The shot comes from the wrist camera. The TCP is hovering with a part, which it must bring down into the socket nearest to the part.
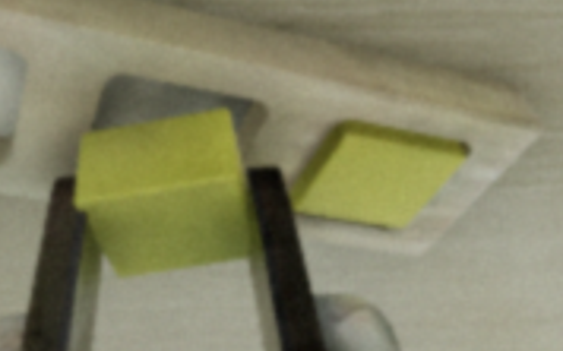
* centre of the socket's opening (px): (169, 144)
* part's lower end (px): (169, 162)
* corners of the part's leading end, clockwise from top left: (80, 131), (228, 104), (248, 188), (120, 209)
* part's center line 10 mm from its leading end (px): (171, 203)
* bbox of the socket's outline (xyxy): [74, 70, 275, 204]
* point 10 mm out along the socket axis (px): (169, 182)
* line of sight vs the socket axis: 49.8°
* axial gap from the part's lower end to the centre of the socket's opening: 3.2 mm
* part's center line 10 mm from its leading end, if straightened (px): (170, 201)
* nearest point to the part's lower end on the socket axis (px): (169, 156)
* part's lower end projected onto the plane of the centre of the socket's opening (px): (169, 150)

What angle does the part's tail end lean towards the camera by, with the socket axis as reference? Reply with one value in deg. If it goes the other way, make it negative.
-3.1

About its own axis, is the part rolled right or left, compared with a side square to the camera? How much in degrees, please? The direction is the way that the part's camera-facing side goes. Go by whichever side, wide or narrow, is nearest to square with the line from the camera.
11.3° left

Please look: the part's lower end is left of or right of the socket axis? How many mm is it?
0.0 mm

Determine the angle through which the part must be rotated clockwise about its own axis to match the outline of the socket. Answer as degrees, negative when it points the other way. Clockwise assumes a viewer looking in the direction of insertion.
+29.0
